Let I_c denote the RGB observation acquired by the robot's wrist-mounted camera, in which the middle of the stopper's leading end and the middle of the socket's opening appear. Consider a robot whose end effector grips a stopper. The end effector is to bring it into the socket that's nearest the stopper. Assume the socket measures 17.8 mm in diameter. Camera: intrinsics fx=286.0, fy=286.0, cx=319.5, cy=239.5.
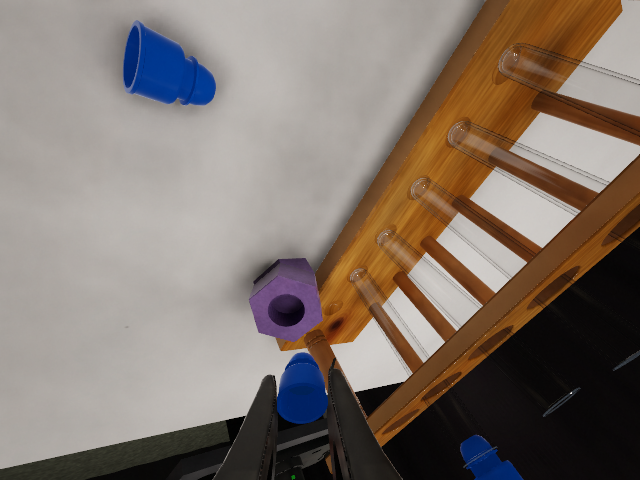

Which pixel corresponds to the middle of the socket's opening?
x=286, y=310
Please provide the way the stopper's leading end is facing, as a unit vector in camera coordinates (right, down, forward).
[-0.06, -0.29, 0.96]
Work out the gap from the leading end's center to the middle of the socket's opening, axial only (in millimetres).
31.5 mm
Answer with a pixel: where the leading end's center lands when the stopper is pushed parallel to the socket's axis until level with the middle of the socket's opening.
x=302, y=315
